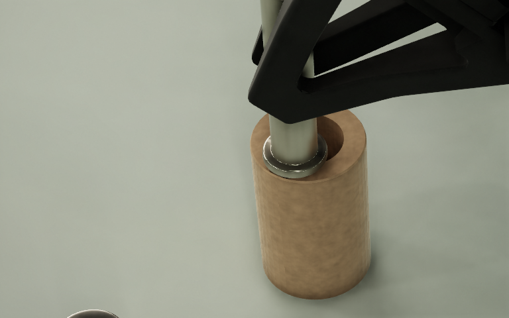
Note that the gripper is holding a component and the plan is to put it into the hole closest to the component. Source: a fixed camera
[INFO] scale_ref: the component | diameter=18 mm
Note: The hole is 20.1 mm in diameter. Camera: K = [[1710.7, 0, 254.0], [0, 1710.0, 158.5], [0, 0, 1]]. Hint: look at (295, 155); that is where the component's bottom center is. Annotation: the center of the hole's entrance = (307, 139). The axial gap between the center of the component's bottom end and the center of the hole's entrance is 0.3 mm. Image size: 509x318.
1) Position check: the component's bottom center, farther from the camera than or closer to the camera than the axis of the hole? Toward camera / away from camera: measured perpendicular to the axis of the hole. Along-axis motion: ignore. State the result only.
closer
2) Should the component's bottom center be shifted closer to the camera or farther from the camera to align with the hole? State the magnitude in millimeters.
farther, 6 mm
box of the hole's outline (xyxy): [272, 114, 343, 165]
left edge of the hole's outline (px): (272, 142)
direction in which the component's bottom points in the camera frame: [0.06, 0.69, 0.72]
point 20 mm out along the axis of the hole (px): (304, 87)
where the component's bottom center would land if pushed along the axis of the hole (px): (295, 156)
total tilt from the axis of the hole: 1°
